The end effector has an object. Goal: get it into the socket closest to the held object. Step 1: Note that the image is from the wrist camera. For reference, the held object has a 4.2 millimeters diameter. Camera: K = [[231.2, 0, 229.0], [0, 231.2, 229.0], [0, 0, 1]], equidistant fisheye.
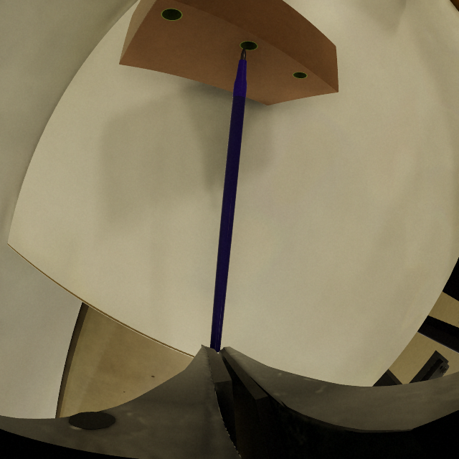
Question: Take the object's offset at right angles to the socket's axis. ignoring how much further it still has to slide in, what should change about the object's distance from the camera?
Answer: make it farther
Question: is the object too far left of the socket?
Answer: yes
